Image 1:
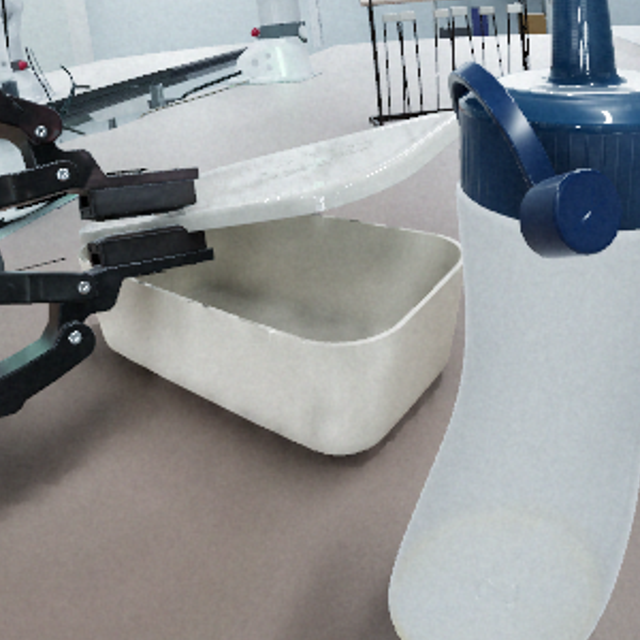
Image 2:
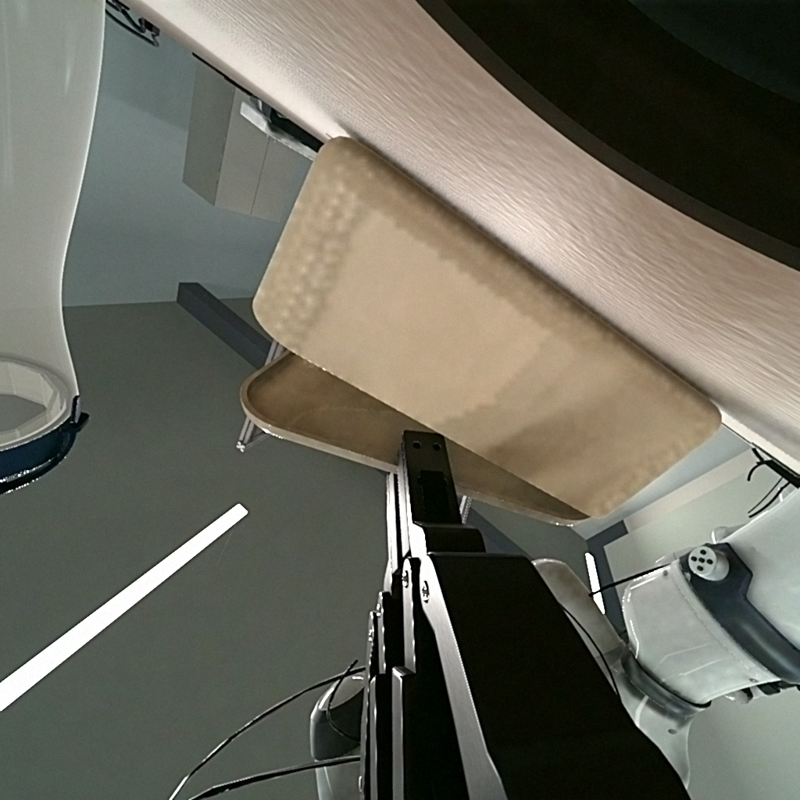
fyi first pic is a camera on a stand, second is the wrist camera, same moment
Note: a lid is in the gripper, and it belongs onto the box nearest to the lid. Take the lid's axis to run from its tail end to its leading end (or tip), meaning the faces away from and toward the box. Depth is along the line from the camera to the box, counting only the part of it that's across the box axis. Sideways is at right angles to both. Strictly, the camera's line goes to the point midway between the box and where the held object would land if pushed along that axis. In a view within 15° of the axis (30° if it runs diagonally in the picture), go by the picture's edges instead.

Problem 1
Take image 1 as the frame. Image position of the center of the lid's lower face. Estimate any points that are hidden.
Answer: [259, 188]
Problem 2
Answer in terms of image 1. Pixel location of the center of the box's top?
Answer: [256, 250]
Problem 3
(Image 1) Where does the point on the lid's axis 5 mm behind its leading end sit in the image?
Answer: [255, 178]
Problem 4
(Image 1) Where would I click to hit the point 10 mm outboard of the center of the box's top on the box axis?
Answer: [254, 231]
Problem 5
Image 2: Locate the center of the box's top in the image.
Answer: [450, 377]
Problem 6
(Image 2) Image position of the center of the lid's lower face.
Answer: [426, 406]
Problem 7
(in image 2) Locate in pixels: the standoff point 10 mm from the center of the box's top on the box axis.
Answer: [440, 390]
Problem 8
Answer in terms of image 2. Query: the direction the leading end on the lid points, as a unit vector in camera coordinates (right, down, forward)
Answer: [0.28, -0.82, -0.50]
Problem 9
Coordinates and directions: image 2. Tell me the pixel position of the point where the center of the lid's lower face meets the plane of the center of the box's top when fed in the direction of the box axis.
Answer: [453, 372]
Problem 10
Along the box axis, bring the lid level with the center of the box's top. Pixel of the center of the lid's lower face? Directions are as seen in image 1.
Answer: [264, 242]
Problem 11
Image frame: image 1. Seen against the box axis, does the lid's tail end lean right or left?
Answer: Left
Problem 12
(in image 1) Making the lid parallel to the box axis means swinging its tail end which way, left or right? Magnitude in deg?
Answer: 12° right
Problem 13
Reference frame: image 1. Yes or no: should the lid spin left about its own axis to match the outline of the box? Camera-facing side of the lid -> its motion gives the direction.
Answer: Yes
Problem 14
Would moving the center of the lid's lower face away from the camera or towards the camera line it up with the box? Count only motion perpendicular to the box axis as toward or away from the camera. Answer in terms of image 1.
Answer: Towards
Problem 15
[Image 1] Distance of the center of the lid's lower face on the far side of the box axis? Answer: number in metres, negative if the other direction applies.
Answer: 0.0086
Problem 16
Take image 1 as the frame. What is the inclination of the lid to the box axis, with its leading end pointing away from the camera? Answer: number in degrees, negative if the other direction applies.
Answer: -8
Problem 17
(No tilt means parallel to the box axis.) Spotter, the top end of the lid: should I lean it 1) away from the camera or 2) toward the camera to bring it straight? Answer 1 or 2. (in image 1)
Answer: 2
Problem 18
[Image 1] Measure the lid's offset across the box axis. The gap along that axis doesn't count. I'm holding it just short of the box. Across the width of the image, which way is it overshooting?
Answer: To the right.
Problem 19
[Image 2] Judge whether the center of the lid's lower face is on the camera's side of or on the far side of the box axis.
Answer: Far side
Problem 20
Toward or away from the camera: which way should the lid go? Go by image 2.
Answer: Toward the camera
